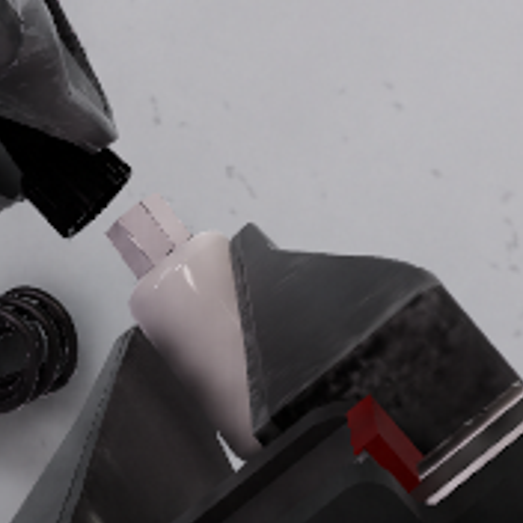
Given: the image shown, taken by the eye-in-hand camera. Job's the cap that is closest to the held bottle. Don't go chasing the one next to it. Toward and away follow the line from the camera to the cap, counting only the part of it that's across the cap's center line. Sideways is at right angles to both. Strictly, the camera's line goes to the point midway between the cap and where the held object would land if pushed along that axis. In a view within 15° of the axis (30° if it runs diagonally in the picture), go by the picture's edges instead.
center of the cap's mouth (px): [100, 205]
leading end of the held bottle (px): [132, 214]
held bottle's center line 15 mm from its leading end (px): [188, 287]
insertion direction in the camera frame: [-0.72, -0.66, 0.19]
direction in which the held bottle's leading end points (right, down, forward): [-0.62, -0.72, 0.30]
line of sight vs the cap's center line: 83 deg
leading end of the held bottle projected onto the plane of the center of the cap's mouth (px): [111, 193]
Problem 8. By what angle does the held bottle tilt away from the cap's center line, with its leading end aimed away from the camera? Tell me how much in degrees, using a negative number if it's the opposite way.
5
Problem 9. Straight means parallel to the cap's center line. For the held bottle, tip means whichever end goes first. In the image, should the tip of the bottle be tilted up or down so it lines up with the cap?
down
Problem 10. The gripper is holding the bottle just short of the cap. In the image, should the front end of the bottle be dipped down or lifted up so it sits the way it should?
down
